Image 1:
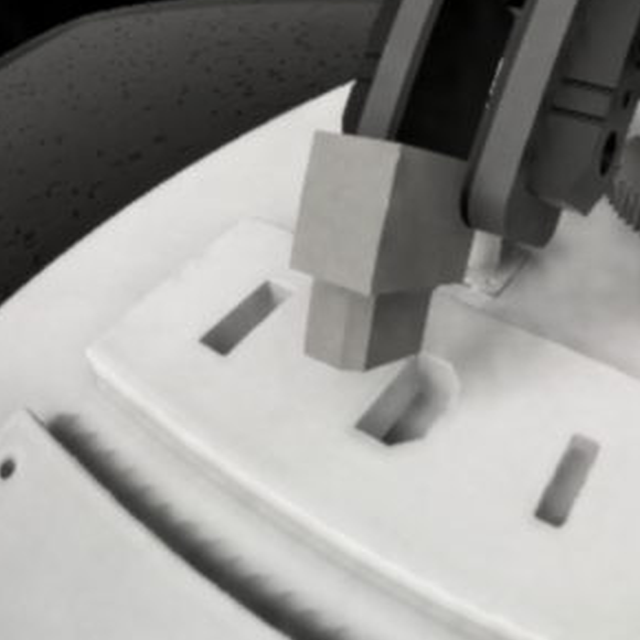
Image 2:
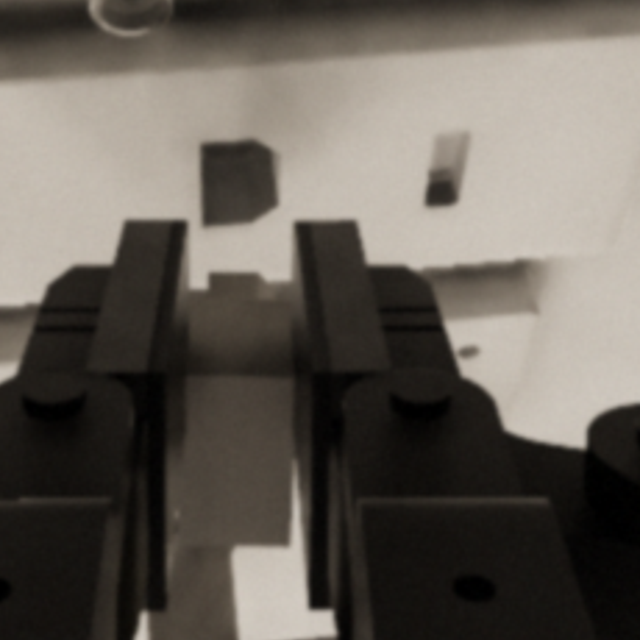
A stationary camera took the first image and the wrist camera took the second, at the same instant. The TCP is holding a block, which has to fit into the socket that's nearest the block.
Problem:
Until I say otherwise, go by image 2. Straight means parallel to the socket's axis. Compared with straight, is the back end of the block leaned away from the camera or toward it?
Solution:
Toward the camera
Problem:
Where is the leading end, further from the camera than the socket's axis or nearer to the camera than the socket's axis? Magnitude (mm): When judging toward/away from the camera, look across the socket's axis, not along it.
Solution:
further, 7 mm
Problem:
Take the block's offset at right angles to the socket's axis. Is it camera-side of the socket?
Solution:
No.
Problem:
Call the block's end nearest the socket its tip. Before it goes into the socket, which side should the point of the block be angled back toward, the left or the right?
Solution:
It should be angled back toward the left.
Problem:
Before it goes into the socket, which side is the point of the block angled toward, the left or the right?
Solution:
It's angled toward the right.
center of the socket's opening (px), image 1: (413, 399)
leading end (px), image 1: (368, 351)
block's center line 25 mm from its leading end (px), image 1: (408, 155)
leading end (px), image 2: (239, 332)
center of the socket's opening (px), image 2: (241, 184)
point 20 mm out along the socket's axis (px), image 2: (256, 324)
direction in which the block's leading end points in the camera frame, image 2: [-0.03, -0.28, 0.96]
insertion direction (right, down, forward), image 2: [-0.12, -0.72, 0.69]
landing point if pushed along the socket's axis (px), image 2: (228, 218)
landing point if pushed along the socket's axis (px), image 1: (378, 427)
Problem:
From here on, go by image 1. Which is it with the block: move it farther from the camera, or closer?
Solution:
Move it farther from the camera, 5 mm.
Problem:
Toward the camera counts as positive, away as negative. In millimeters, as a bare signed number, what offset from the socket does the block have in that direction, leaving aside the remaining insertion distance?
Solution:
5
